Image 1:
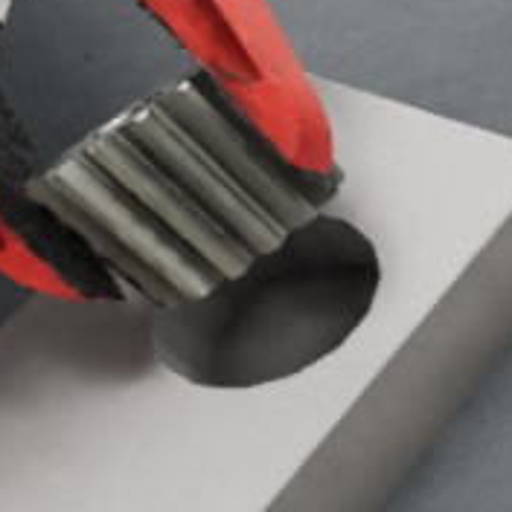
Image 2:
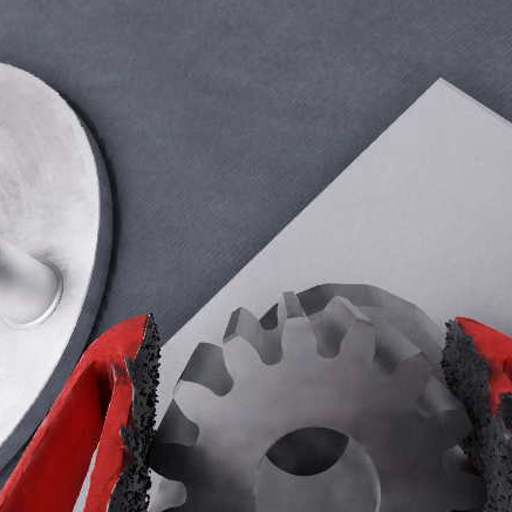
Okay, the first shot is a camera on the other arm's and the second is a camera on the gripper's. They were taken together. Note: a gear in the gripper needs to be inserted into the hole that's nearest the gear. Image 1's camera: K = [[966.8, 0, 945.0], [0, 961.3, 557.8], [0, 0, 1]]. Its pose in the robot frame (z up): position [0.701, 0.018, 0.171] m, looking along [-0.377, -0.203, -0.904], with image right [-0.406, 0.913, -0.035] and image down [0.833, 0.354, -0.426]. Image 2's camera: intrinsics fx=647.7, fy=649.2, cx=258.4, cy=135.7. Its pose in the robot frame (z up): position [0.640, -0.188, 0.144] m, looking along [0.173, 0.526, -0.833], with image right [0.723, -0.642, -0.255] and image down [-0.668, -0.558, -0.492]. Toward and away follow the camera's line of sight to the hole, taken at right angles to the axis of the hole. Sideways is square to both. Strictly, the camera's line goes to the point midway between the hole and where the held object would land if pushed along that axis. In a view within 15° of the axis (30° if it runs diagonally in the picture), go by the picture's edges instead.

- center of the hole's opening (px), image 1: (266, 296)
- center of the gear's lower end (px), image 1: (255, 239)
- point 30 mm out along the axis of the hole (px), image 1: (150, 180)
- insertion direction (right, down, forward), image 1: [0.04, 0.43, 0.90]
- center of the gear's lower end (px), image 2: (303, 425)
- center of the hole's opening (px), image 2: (342, 408)
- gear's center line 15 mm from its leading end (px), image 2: (310, 460)
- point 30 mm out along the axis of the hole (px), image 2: (309, 377)
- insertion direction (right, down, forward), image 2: [0.25, 0.49, 0.83]
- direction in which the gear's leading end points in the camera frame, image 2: [0.01, 0.13, 0.99]
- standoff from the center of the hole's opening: 10.1 mm
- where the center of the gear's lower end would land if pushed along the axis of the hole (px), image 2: (314, 432)
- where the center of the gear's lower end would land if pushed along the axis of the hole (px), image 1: (289, 275)
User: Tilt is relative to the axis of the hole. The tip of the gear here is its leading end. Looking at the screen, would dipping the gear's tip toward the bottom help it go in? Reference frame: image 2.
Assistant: Yes
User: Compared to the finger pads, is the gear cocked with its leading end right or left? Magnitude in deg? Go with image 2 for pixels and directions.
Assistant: right, 1 degree
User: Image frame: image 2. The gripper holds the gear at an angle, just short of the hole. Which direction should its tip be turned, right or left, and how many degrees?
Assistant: Right, 13 degrees
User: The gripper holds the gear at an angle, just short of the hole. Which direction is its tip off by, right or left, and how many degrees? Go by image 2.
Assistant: Left, 13 degrees
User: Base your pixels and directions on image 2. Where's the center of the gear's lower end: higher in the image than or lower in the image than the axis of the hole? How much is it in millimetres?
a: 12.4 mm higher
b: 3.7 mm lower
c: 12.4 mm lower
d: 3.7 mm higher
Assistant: b
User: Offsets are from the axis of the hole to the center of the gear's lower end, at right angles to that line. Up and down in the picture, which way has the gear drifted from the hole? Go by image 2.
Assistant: Down
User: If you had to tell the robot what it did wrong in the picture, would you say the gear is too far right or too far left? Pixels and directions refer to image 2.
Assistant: I'd say it's too far left.
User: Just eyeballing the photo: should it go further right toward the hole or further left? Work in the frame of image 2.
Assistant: It should go further right.
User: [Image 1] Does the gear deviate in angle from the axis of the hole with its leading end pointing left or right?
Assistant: right
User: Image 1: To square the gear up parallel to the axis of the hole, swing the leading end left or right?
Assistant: left
